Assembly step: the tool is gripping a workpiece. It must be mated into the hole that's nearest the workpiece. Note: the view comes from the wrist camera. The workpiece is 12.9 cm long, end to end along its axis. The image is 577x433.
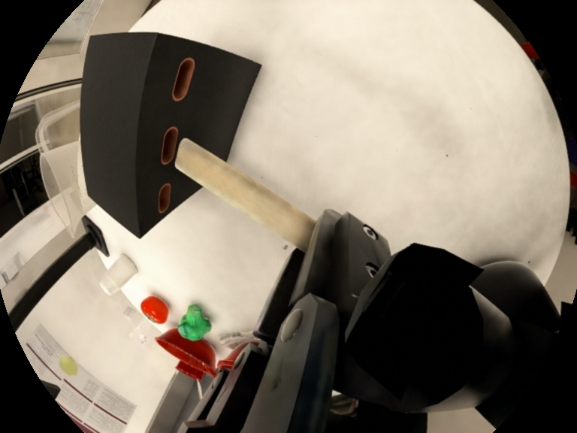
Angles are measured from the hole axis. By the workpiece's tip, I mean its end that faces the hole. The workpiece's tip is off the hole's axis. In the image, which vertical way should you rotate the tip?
Down

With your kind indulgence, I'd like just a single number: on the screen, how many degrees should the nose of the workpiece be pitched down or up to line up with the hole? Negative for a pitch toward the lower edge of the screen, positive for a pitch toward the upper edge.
-6°

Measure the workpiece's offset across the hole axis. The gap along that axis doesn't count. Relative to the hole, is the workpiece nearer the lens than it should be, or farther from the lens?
Nearer

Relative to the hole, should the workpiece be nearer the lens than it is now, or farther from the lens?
Farther

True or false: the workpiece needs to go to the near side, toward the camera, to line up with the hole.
False
